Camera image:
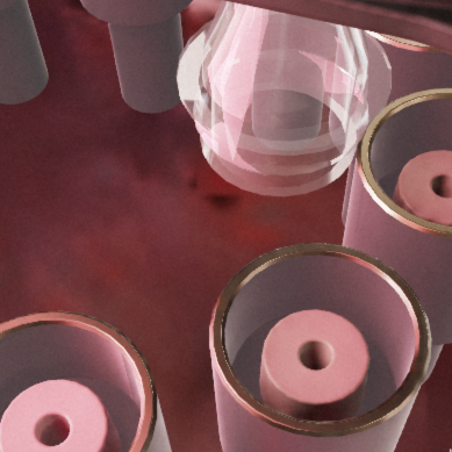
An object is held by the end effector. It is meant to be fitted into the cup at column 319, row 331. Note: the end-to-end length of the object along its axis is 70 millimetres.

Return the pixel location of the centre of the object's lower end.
(278, 136)

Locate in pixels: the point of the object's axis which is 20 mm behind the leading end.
(286, 35)

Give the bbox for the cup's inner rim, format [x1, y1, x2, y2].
[223, 251, 415, 419]

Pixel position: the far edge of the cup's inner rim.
(323, 252)

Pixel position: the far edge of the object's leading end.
(283, 81)

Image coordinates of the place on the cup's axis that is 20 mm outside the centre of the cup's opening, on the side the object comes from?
(327, 270)

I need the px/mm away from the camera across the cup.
5.0

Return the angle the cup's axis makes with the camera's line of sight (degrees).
28.9°

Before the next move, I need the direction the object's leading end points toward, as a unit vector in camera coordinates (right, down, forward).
[0.03, 0.53, 0.85]

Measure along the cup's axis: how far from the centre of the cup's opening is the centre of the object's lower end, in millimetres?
27.6 mm

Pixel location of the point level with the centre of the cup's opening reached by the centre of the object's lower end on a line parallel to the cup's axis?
(274, 235)

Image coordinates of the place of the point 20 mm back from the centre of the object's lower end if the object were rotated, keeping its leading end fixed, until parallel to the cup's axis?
(281, 38)

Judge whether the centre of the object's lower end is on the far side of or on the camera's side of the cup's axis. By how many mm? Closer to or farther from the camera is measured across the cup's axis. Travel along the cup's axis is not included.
Far side, 19.9 mm

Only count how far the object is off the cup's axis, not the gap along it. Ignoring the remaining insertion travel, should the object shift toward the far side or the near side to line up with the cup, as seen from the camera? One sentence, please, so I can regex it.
It should shift toward the near side.

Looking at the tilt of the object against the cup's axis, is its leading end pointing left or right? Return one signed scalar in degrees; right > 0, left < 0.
-1.9

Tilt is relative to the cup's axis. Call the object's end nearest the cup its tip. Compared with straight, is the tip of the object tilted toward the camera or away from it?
The tip is tilted 2.1° toward the camera.
